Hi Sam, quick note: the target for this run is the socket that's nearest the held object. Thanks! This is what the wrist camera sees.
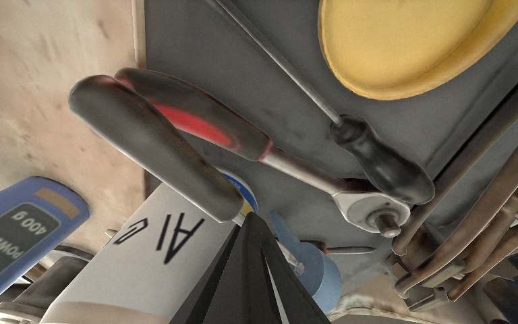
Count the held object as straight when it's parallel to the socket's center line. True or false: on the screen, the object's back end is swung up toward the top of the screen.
True
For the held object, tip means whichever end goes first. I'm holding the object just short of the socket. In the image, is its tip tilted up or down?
Down
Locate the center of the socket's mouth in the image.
(299, 268)
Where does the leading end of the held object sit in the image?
(297, 264)
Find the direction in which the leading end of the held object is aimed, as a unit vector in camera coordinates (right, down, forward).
[0.65, 0.69, 0.32]
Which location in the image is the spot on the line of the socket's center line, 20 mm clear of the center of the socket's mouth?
(281, 255)
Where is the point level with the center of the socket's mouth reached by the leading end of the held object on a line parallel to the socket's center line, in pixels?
(300, 266)
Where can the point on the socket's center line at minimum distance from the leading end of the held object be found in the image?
(296, 266)
